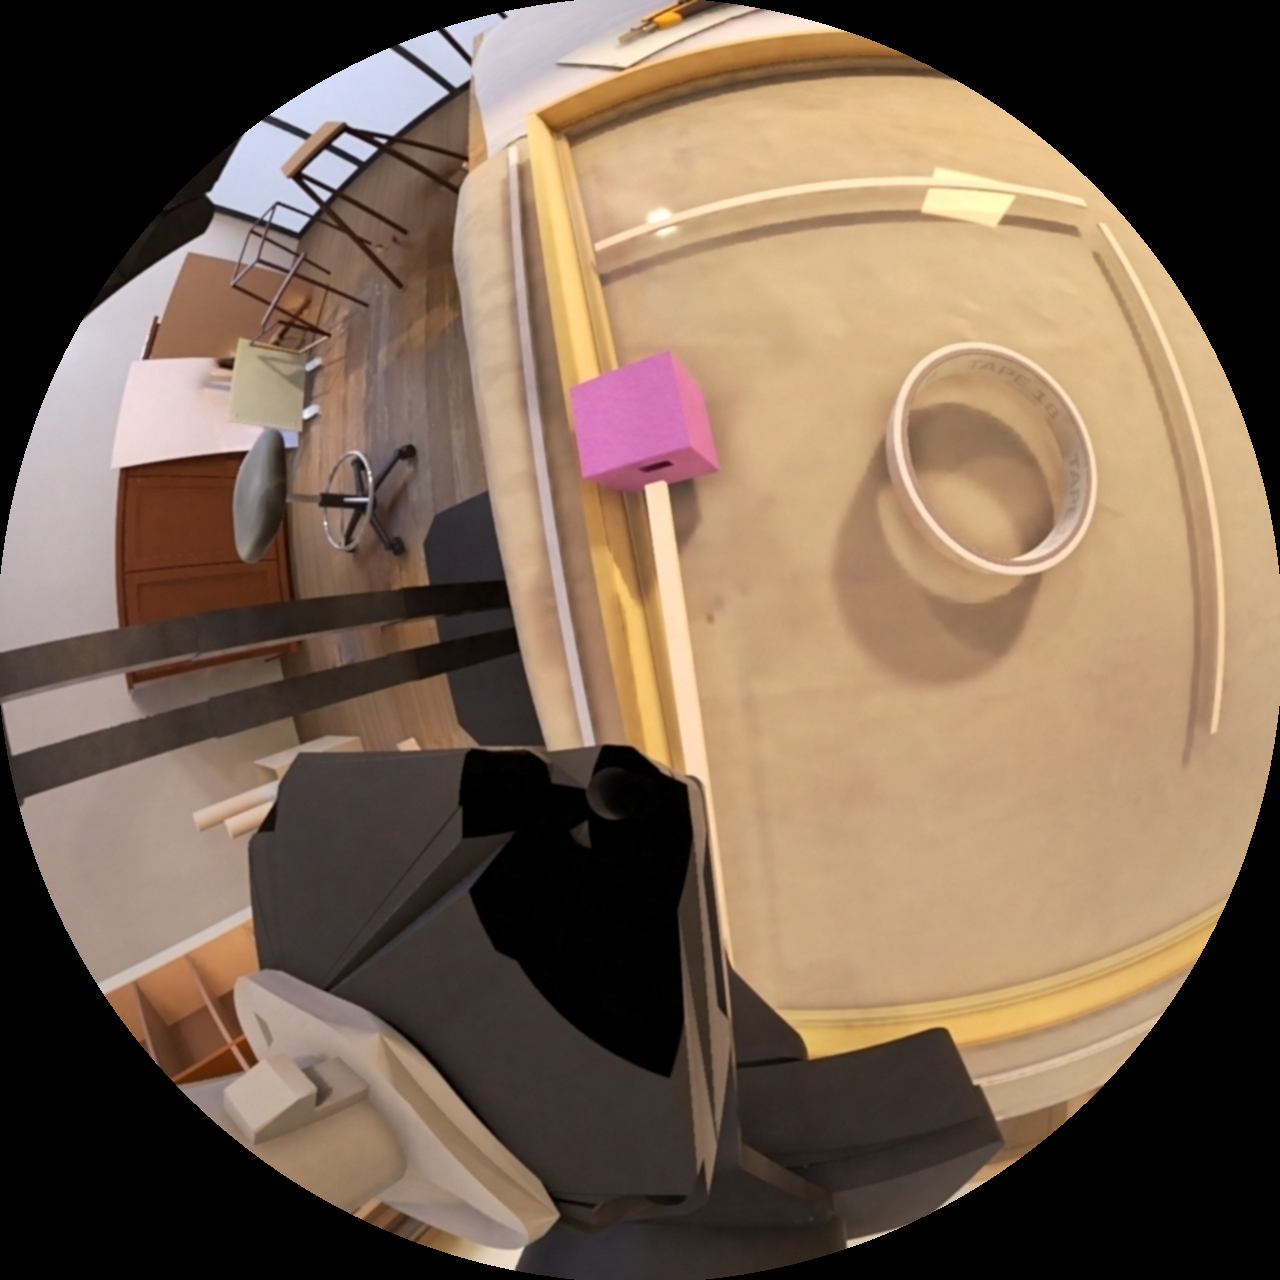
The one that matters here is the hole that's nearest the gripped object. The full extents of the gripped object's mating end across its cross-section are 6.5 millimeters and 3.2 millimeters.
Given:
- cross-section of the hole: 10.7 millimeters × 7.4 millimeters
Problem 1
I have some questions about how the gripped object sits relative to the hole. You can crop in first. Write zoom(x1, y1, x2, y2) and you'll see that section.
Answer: zoom(560, 390, 760, 590)
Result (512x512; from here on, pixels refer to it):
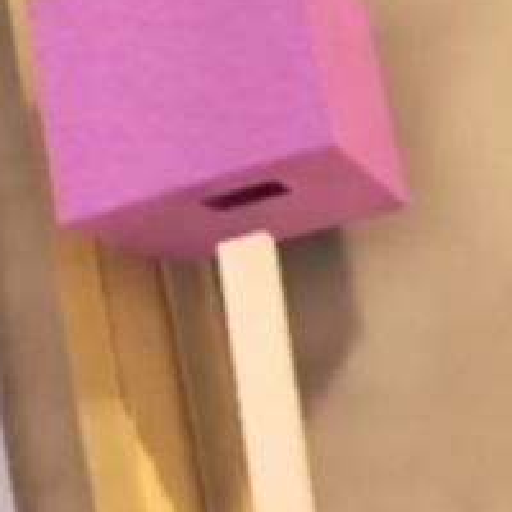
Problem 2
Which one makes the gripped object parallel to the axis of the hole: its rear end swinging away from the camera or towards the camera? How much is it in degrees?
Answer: Away, 5°
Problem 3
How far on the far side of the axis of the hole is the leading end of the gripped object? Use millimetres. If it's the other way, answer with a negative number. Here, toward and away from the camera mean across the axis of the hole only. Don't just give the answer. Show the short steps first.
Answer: Leading end at (244, 241), hole at (246, 196)
Gap along the axis ≈ 9.5 mm
Pushed straight in, it lands at (230, 164)
Its miss has a component of 33.9 px towards the camera
Scale that way ≈ 2.4 px/mm
Offset = 33.9 / 2.4 = 14.1 mm
=> -14.1
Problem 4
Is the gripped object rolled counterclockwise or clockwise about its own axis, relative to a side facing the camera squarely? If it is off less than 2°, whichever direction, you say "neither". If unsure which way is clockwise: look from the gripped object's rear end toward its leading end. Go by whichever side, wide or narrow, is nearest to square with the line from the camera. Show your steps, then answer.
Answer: Across its leading end, its midline runs from (221, 248) to (268, 234)
Square to the camera, that would run from (219, 245) to (270, 236)
So it's rolled about 20° counterclockwise
=> Counterclockwise
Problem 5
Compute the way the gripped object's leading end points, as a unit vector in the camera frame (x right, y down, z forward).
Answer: [-0.17, -0.99, 0.01]
